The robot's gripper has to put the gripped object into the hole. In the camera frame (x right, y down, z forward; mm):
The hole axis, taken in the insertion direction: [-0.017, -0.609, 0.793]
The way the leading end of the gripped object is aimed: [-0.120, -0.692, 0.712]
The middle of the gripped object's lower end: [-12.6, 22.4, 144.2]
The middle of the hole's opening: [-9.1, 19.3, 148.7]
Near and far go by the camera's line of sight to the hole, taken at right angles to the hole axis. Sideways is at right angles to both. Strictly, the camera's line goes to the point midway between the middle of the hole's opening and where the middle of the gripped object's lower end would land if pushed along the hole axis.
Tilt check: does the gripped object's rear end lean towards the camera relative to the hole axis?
No
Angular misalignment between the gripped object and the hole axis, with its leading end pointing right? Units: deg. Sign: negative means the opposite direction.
-6
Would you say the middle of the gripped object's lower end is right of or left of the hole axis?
Left
